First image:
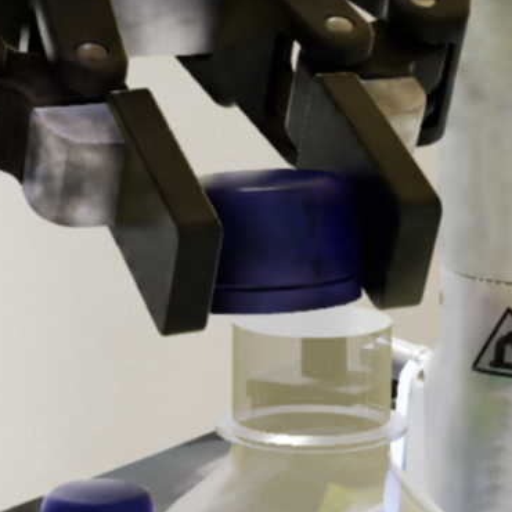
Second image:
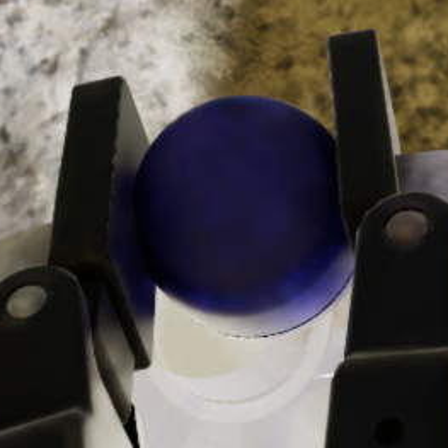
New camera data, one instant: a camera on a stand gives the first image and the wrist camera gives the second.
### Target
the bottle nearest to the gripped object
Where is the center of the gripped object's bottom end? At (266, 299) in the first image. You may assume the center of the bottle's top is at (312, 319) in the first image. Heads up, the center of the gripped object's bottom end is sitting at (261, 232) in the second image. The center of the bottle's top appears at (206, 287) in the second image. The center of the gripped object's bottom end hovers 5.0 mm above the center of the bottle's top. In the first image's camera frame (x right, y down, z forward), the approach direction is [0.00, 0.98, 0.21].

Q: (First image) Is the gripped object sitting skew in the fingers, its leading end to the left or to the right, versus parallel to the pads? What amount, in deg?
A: left, 1°

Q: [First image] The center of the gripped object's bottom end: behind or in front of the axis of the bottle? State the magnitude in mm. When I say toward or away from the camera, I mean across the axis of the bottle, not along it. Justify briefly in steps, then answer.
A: The first image: leading end at (266, 299), bottle at (312, 319)
The second image: leading end at (261, 232), bottle at (206, 287)
Let g be the gap along the axis, d the offset away from the first image's camera, and s the offset to the right in the first image
s ≈ -7.4 mm
In the first image it looks 3.2 mm out along the axis: 0.98 g + 0.21 d = 3.2
In the second image it looks 10.9 mm across the axis (right is positive): -0.85 d - 0.52 s = 10.9
Solving: g = 5.0 mm, d = -8.3 mm
Answer: in front, 8.3 mm

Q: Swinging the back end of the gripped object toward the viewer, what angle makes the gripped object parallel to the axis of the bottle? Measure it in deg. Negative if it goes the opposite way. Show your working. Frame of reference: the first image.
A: Leading end at (266, 299)
20 mm back along its center line: (259, 174)
If it were straight, that would be at (265, 175)
The difference has a component of 1.0 px away from the viewer
At about 1.02 px/mm, that's 1.0 / 1.02 = 1.0 mm
Its back end leans asin(1.0 / 20) = 3° that way, so its leading end points toward the viewer
Answer: 3

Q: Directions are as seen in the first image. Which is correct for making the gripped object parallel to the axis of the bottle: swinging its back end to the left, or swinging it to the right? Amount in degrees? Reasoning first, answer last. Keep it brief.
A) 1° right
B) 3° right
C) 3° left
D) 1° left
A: Leading end at (266, 299)
20 mm back along its center line: (259, 174)
If it were straight, that would be at (265, 175)
The difference has a component of 5.7 px to the left
At about 6.34 px/mm, that's 5.7 / 6.34 = 0.9 mm
Its back end leans asin(0.9 / 20) = 3° that way, so its leading end points to the right
Answer: B
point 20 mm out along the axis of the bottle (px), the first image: (312, 197)
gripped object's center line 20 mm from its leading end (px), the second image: (233, 196)
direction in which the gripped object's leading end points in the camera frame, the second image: [0.11, 0.40, 0.91]
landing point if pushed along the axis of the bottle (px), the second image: (268, 242)
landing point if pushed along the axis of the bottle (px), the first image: (266, 330)

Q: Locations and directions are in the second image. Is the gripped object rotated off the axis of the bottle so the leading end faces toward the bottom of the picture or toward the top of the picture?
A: up

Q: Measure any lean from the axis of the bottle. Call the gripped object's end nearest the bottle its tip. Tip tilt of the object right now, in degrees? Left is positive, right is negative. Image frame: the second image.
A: +2°
